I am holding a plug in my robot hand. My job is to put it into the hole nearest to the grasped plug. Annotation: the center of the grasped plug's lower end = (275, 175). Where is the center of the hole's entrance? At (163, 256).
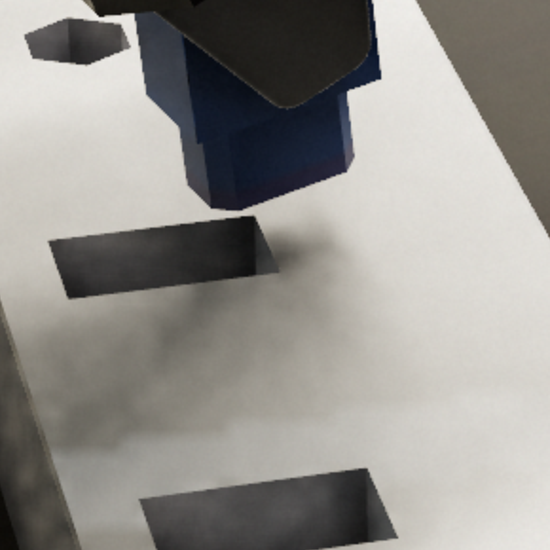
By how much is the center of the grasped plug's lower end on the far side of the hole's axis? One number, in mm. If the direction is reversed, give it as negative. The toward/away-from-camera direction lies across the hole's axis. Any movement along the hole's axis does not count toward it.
5.0
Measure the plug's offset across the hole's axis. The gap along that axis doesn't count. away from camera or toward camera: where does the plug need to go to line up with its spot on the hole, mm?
toward camera, 5.0 mm
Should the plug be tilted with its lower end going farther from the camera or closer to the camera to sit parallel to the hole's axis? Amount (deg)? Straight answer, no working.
closer, 4°
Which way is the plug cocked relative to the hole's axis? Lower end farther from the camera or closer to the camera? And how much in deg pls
farther, 4°
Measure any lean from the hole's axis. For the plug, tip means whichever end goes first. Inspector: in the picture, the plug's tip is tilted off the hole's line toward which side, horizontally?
Right
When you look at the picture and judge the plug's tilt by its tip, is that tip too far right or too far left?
The tip is too far right.
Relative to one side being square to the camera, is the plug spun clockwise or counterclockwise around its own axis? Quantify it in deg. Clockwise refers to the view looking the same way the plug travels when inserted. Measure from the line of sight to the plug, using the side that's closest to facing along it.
counterclockwise, 23°
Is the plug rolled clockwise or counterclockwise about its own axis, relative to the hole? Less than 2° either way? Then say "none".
counterclockwise
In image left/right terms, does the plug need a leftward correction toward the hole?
Yes
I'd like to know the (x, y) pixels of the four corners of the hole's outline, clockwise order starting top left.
(47, 240), (254, 214), (280, 272), (68, 299)
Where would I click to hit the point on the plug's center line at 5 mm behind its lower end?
(269, 133)
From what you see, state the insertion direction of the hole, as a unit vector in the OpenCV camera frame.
[0.00, 0.88, 0.48]
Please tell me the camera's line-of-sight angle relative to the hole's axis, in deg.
61°
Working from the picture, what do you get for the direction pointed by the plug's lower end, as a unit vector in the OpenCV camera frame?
[0.07, 0.83, 0.55]
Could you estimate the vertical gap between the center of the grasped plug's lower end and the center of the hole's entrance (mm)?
6.2 mm
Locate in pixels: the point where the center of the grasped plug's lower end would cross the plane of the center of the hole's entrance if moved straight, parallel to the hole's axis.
(277, 228)
